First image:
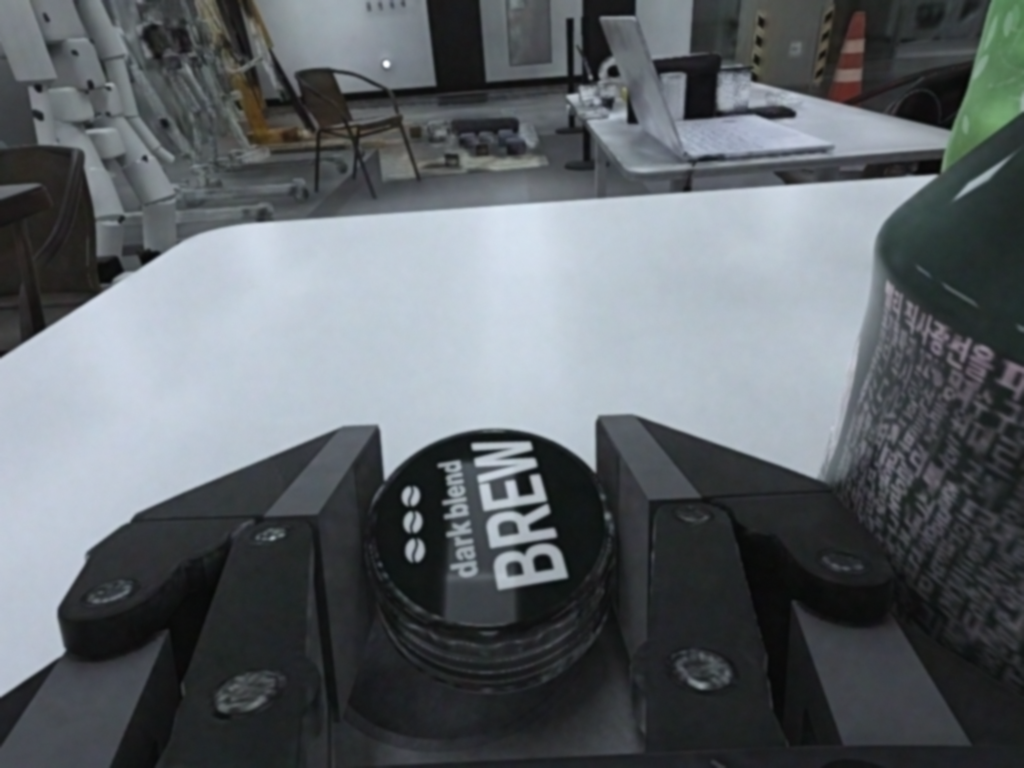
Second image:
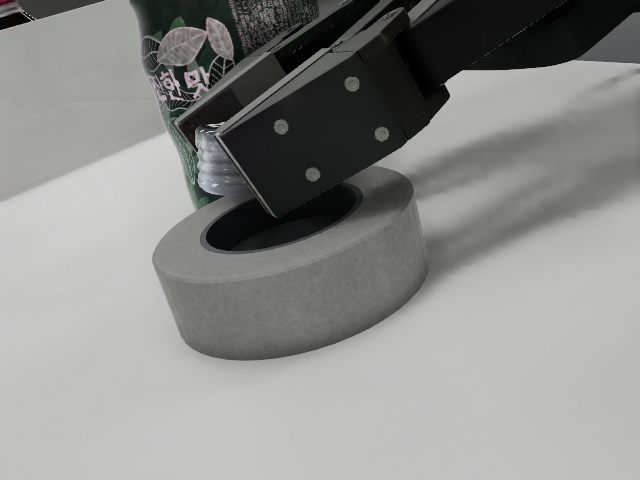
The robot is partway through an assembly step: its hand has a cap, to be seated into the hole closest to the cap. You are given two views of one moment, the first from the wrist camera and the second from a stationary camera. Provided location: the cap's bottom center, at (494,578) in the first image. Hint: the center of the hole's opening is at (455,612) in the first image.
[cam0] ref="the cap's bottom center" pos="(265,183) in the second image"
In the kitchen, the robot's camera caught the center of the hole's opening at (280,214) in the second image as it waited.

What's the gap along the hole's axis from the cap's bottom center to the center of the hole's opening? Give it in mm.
8.2 mm

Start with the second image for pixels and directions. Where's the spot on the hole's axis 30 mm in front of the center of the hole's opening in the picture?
(250,114)

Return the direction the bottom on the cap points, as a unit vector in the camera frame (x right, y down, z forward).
[0.07, 0.96, 0.27]

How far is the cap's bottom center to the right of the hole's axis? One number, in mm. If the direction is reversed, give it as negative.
-1.6

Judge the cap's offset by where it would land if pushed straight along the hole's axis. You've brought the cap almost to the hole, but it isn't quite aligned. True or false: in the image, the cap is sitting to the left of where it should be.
True

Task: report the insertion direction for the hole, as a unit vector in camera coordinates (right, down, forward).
[0.25, 0.89, 0.38]

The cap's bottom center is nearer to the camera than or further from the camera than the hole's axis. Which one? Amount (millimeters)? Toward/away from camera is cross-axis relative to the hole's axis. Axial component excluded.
7.3 mm further

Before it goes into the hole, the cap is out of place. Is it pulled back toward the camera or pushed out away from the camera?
Pushed out

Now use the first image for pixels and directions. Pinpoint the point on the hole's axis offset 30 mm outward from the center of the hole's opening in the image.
(433,475)

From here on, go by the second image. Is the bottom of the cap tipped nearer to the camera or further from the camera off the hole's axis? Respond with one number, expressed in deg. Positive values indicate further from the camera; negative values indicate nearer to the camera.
-6

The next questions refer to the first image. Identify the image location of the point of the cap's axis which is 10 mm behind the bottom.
(491,544)

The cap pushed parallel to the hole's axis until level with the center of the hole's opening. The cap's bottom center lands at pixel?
(498,611)

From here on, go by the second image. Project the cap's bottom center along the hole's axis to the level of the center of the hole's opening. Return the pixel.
(273,208)

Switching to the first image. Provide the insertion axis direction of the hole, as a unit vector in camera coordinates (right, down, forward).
[0.07, 0.87, 0.49]

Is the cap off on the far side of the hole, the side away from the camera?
No

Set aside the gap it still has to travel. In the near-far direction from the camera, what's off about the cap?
It's too near the camera.
